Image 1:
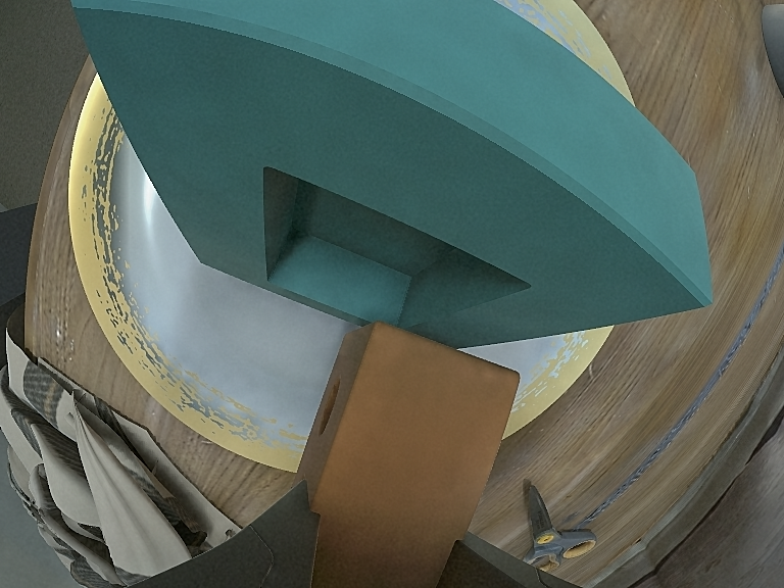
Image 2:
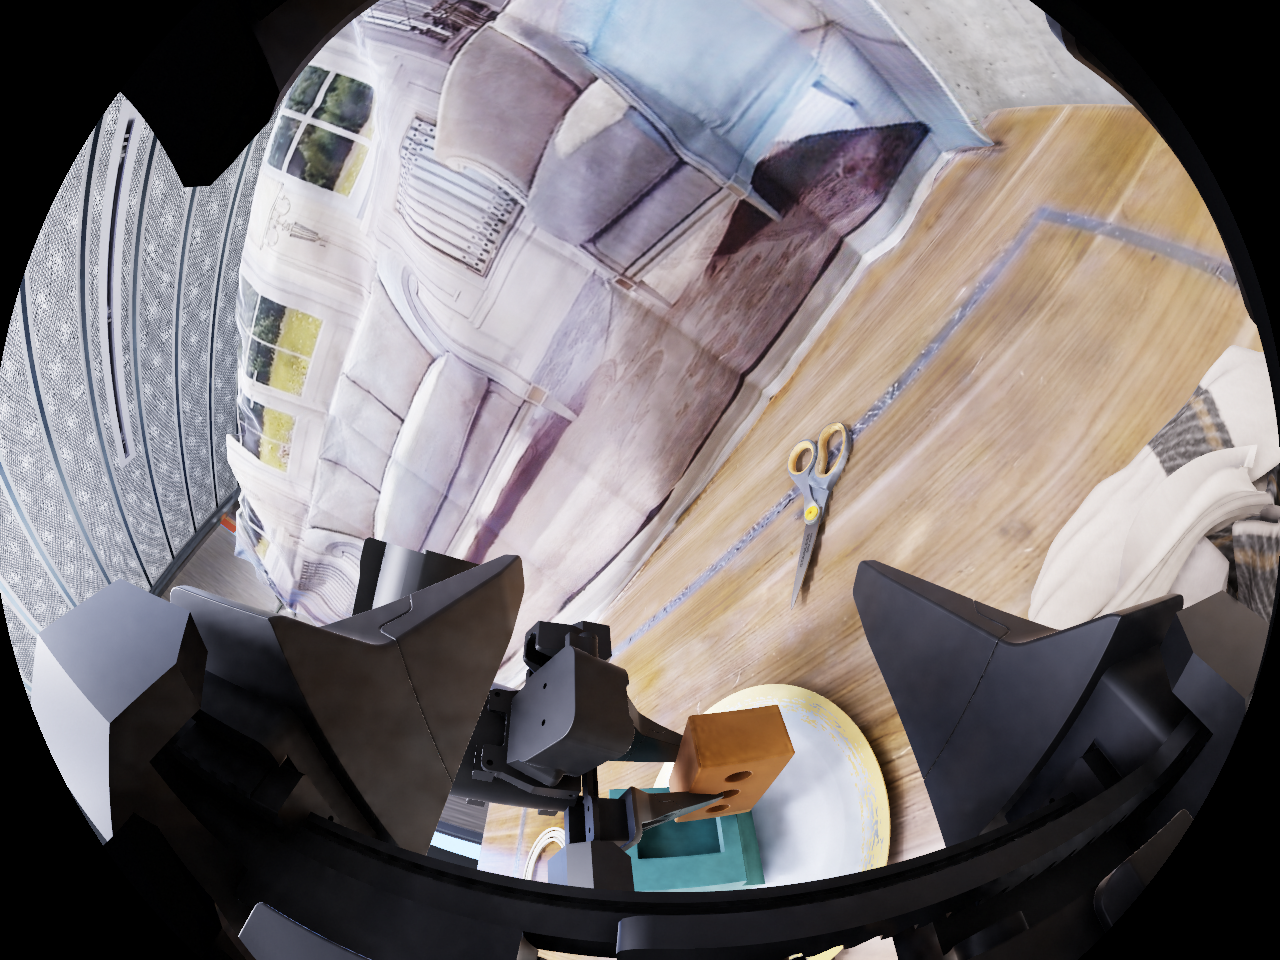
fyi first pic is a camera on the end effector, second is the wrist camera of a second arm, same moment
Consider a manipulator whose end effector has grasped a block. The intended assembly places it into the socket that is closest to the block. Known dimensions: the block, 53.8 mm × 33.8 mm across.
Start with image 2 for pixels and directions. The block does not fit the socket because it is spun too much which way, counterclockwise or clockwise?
counterclockwise
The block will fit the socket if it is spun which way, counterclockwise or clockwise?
clockwise
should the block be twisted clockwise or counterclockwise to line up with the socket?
clockwise
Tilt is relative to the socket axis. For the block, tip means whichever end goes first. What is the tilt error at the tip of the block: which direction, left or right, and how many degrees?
Left, 4°
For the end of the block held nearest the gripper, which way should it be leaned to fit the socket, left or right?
left
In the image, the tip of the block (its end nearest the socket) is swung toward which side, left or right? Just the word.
left
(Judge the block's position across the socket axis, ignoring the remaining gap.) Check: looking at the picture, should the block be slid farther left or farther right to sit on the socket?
Farther left
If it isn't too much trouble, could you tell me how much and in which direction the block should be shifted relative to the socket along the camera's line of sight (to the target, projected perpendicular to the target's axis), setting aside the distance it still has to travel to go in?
31 mm toward the camera
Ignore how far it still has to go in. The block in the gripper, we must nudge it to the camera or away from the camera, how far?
To the camera, 31 mm.
